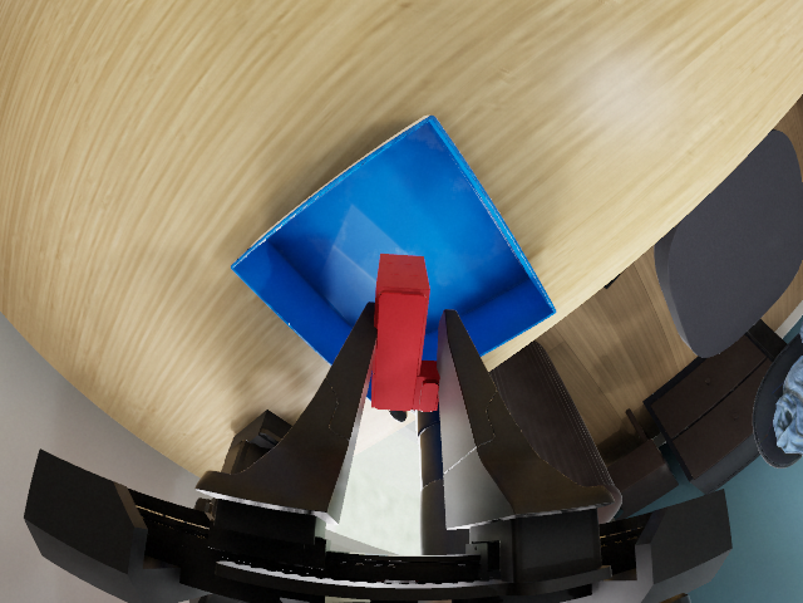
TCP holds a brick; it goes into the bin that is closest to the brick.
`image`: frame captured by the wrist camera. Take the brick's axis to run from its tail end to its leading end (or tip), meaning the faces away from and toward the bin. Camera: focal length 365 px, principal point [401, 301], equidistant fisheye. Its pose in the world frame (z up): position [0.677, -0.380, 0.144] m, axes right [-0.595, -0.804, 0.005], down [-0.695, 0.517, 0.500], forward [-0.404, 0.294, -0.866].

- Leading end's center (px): [397, 312]
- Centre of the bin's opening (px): [398, 289]
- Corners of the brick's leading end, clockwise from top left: [380, 253], [423, 256], [412, 363], [374, 361]
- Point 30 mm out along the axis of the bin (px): [398, 328]
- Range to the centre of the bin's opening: 15.9 cm
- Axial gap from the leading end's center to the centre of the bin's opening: 19.7 mm
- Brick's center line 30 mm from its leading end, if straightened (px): [397, 361]
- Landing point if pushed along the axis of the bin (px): [397, 288]
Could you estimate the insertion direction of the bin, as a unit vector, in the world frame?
[0.00, 0.00, -1.00]
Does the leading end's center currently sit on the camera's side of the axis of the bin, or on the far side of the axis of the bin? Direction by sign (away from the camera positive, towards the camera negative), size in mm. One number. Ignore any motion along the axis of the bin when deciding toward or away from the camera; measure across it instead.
-0.4
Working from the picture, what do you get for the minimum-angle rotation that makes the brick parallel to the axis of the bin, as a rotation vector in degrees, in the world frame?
[-2, -2, 0]
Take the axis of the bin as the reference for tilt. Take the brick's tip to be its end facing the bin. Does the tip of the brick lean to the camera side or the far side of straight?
It leans to the far side, by 3°.
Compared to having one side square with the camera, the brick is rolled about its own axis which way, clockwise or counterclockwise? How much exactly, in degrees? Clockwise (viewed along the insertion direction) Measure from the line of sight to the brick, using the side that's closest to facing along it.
Clockwise, 4°
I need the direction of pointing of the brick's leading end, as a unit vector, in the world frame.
[-0.04, 0.04, -1.00]
